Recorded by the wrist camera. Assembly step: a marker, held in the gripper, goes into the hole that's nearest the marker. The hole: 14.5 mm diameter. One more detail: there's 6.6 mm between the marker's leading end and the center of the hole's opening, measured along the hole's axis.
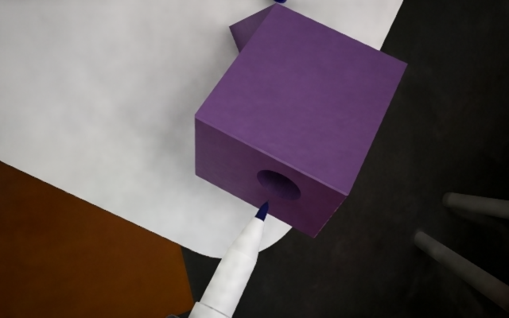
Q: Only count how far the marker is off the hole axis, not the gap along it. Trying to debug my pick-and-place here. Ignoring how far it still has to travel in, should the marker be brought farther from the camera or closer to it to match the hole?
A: Farther
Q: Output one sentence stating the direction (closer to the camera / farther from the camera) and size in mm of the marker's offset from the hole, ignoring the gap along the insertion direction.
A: The marker is 2.8 mm closer to the camera.
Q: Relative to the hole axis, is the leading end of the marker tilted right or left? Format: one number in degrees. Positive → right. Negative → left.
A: -3
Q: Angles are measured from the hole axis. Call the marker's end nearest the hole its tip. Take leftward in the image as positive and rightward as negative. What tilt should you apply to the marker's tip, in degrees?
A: -3°
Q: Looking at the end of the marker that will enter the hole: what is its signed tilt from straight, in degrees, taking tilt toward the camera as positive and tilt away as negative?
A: 5°
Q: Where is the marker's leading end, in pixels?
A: [269, 199]
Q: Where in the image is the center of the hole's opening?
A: [278, 185]
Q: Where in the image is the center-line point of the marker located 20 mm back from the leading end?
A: [238, 262]
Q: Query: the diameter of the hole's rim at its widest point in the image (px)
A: 49
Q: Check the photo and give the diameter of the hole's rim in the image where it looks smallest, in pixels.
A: 21
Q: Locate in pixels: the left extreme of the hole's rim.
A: [257, 173]
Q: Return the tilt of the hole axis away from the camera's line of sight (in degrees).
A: 64
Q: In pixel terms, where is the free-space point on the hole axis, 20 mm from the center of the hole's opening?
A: [247, 242]
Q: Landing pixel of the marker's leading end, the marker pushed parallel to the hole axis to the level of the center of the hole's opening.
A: [279, 180]
